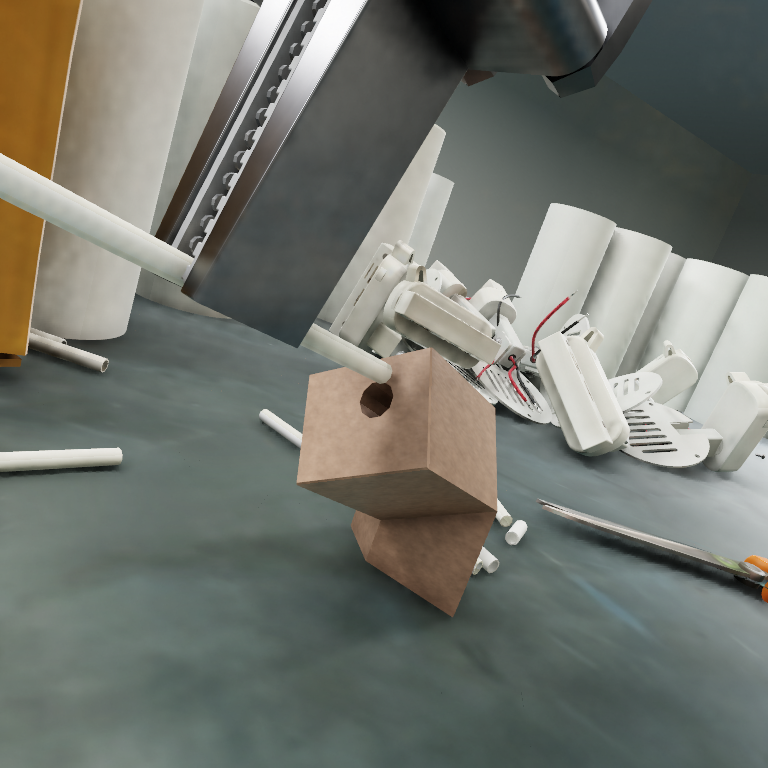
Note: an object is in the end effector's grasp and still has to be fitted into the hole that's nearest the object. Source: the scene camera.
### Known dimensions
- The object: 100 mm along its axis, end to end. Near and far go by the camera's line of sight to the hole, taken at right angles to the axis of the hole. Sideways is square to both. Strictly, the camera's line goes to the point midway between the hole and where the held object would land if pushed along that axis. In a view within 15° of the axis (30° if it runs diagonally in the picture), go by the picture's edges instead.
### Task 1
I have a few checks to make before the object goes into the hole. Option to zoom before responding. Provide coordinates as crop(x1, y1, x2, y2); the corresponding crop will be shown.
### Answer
crop(280, 280, 450, 450)
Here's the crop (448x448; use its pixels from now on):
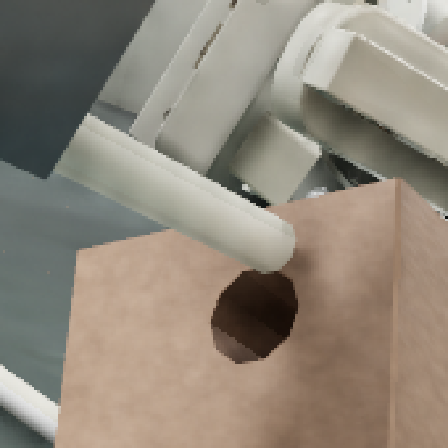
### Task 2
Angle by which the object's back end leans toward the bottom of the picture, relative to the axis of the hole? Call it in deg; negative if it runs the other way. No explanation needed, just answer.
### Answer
7
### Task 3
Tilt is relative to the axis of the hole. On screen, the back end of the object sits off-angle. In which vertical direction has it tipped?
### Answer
Down
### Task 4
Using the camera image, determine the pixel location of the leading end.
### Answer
[271, 245]
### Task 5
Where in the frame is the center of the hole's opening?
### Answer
[253, 314]
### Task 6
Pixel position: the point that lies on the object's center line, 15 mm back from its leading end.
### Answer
[168, 192]
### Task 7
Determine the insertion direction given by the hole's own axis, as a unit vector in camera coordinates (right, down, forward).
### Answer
[0.51, 0.39, 0.76]
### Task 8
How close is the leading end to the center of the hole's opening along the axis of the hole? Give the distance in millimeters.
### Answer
2.6 mm
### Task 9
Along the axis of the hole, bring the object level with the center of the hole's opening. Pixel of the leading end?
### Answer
[286, 257]
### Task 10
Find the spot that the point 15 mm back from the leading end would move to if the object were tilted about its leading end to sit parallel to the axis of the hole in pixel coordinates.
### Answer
[178, 173]
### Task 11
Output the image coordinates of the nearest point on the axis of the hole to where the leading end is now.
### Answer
[238, 303]
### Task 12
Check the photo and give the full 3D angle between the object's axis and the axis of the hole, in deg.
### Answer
7
